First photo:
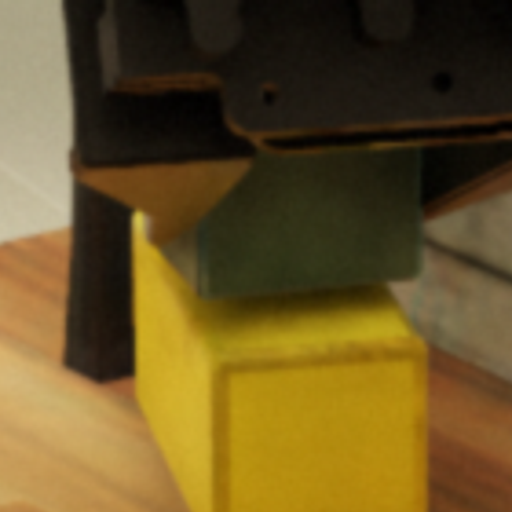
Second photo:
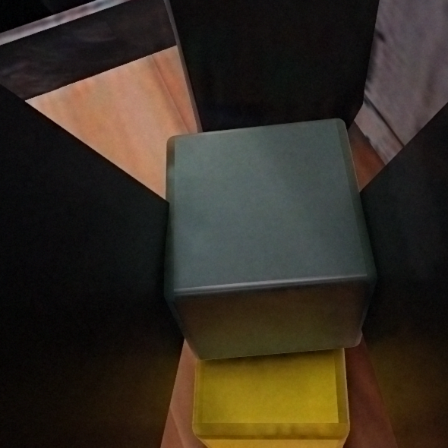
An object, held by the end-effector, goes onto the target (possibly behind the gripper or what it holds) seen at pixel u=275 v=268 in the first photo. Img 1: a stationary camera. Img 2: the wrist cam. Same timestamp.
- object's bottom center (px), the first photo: (281, 260)
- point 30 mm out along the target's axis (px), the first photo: (274, 48)
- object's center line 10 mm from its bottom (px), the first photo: (280, 186)
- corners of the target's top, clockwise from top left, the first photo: (132, 202), (332, 188), (428, 339), (212, 356)
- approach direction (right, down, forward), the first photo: [0.02, 0.92, 0.40]
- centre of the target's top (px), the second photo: (268, 274)
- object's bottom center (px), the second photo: (270, 280)
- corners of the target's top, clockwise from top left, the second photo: (207, 154), (329, 149), (350, 435), (190, 434)
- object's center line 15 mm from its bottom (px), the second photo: (265, 243)
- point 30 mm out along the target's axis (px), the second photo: (258, 196)
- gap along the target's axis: 2.0 mm
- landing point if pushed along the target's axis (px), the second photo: (270, 284)
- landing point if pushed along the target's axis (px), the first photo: (281, 274)
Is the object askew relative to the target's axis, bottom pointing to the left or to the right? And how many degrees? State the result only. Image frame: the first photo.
1° right
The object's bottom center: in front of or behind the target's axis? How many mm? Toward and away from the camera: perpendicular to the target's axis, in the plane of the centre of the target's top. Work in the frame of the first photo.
2.1 mm in front
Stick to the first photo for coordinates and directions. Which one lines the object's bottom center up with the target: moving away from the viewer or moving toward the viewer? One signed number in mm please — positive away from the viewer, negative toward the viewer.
+2.1
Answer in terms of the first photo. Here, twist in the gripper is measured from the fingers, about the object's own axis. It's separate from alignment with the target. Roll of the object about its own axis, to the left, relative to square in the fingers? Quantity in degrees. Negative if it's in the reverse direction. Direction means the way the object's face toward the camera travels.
-2
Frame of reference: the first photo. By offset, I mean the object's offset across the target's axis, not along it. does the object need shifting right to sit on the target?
no
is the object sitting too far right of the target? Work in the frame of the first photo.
yes
